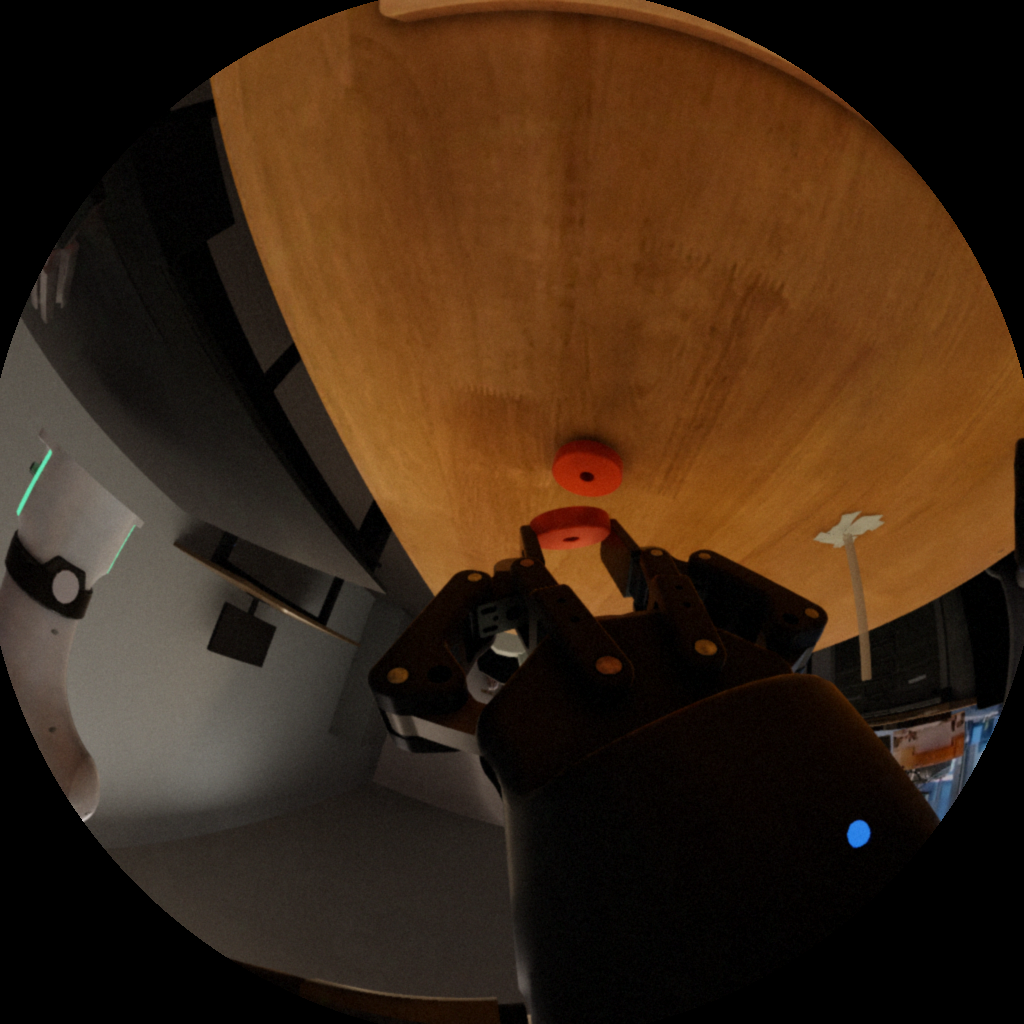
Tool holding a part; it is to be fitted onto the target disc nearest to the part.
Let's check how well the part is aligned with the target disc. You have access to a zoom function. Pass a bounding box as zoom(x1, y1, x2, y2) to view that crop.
zoom(490, 400, 690, 600)
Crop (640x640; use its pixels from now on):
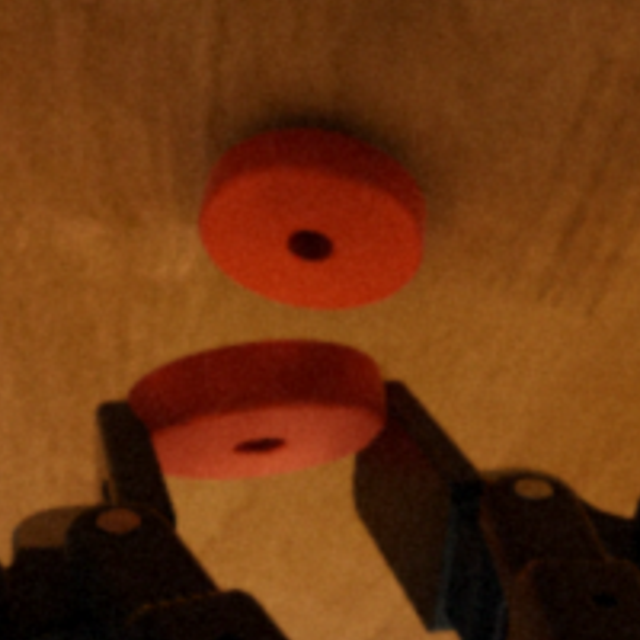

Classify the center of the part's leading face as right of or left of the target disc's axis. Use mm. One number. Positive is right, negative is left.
-4.8

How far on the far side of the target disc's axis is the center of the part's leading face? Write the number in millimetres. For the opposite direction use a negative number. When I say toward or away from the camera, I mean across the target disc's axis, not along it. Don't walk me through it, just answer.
-5.3

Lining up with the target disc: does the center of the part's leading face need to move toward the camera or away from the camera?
Away

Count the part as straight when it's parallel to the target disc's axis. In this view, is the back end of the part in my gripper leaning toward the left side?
No

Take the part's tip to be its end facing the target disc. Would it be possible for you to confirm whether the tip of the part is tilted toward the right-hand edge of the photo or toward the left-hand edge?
It is tilted toward the left-hand edge.

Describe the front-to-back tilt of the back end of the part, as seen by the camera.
Leaning away from the camera

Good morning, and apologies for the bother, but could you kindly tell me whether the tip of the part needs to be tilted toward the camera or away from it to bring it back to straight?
Away

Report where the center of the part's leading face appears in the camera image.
[252, 384]

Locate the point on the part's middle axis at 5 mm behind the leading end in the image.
[256, 416]

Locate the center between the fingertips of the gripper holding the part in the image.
[247, 446]

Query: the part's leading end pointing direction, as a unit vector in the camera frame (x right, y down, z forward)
[-0.07, -0.93, 0.35]

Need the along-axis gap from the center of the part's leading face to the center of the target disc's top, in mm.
30.5 mm

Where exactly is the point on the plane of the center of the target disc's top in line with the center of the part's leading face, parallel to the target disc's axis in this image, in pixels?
[283, 221]
